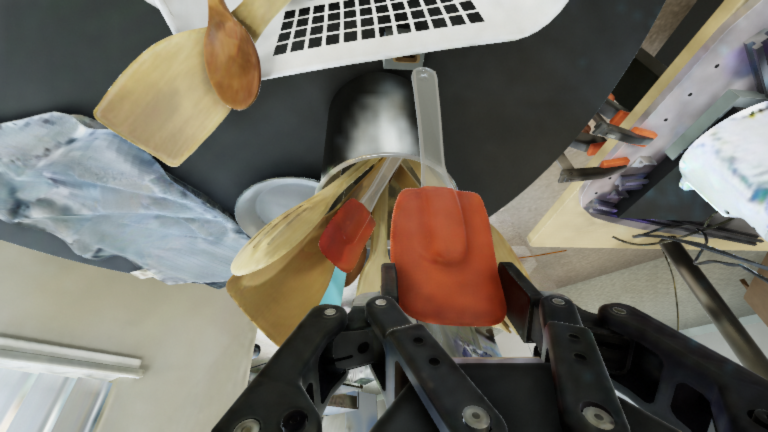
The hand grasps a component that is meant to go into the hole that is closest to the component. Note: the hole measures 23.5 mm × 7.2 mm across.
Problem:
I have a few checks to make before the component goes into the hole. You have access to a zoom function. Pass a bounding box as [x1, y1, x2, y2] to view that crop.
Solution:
[360, 20, 460, 120]
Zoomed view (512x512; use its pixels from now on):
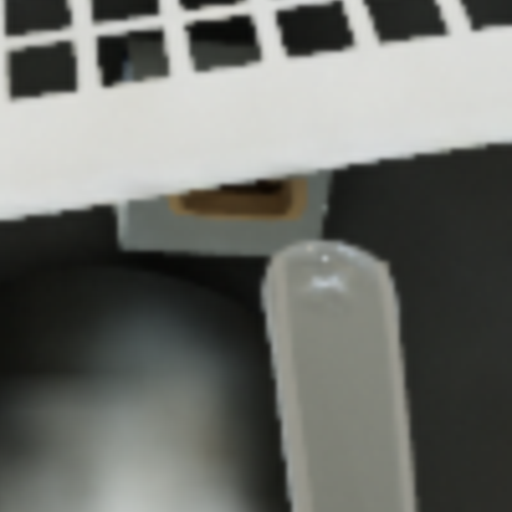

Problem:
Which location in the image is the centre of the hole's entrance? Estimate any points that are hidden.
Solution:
(237, 197)

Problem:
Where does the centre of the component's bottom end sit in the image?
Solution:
(323, 251)

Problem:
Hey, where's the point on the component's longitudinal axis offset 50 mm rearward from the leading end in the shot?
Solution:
(340, 389)

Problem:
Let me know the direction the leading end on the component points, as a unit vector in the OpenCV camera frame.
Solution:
[0.02, -0.76, 0.64]

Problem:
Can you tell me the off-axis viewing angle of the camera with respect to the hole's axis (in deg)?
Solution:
25.9°

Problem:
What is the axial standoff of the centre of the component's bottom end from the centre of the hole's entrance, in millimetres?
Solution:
35.5 mm

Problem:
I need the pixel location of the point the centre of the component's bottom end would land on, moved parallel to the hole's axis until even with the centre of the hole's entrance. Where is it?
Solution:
(297, 165)

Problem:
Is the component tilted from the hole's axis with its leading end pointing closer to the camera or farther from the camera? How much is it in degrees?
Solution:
farther, 3.0°

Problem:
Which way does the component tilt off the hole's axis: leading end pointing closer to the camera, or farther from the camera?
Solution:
farther

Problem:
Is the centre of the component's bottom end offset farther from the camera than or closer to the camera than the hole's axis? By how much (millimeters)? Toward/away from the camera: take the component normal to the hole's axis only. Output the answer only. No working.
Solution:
closer, 1.7 mm

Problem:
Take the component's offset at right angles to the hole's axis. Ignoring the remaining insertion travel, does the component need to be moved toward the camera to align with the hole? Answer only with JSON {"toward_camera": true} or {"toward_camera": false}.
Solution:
{"toward_camera": false}

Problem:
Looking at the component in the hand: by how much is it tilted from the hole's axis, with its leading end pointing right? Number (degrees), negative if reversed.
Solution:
4.4

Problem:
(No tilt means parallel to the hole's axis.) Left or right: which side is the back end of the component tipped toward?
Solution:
Left

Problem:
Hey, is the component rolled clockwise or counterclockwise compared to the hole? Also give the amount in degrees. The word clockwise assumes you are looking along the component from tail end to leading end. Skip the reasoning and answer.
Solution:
counterclockwise, 1.8°
